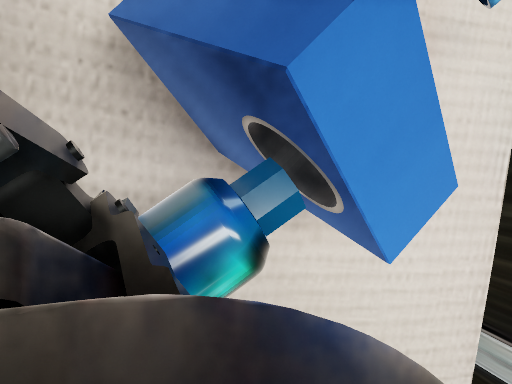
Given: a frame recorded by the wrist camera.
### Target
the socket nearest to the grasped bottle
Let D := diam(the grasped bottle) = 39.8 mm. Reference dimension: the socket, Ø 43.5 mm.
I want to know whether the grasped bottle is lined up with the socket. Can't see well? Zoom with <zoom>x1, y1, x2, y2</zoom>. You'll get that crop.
<zoom>120, 30, 410, 320</zoom>
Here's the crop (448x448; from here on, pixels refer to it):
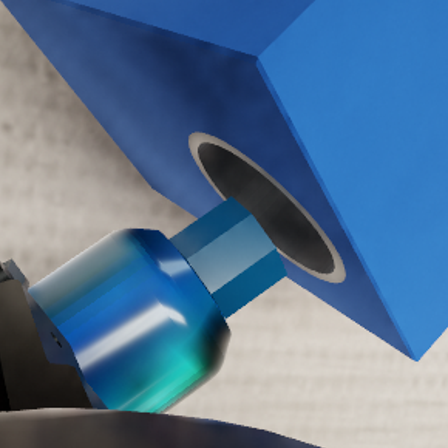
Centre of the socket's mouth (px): (263, 210)
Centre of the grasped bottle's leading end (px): (256, 238)
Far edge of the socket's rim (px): (250, 225)
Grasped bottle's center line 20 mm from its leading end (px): (186, 288)
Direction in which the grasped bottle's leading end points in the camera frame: [0.81, -0.57, 0.14]
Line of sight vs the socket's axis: 75.9 degrees
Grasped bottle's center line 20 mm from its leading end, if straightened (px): (196, 300)
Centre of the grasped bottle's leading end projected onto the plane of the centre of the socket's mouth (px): (276, 217)
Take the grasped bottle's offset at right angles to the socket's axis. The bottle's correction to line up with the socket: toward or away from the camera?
Away
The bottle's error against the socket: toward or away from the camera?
Toward
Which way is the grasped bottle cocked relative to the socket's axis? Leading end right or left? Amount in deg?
10.8 degrees right
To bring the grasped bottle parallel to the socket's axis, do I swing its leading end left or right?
Left
